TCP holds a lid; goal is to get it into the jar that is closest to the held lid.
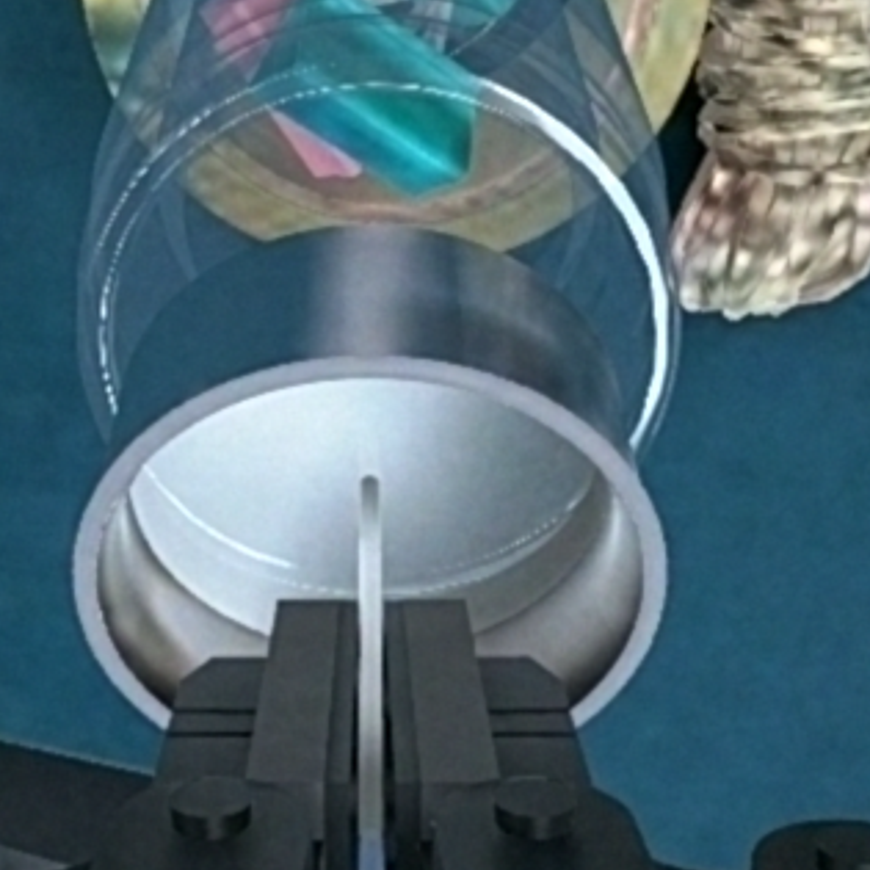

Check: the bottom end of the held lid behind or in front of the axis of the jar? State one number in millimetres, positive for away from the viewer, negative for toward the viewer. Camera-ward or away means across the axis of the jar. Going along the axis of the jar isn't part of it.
1
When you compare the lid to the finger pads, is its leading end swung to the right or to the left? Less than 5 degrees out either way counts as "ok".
ok
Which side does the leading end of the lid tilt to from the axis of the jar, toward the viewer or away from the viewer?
toward
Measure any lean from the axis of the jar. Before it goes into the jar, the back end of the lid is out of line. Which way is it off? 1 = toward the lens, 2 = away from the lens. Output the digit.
2
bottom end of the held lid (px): (369, 435)
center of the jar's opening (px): (379, 352)
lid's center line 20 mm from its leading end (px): (370, 583)
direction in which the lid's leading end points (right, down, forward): [0.00, -0.66, 0.75]
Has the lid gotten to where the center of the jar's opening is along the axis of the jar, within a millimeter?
no
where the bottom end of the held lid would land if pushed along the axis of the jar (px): (370, 357)
